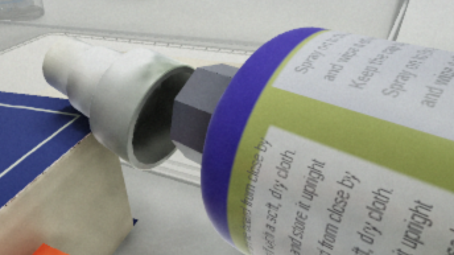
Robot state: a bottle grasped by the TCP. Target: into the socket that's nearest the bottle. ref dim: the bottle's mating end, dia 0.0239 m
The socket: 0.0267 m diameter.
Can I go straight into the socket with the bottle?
Not yet. Swing the bottle's tail end 5° down in the image and 9° away from the camera, pivoting on its leading end. Move the bottle 6.5 mm down in the image. Then push it straight in.

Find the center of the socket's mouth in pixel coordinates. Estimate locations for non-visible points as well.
(167, 119)

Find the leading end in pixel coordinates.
(203, 110)

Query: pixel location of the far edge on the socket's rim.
(188, 129)

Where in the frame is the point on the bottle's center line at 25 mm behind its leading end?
(293, 145)

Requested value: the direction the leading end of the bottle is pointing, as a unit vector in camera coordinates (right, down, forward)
[-0.68, -0.31, 0.67]

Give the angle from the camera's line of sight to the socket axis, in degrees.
60

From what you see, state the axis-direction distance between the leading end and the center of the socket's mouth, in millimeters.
8.2

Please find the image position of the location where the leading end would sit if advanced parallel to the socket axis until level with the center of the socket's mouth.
(178, 98)

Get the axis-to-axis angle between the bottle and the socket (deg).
10
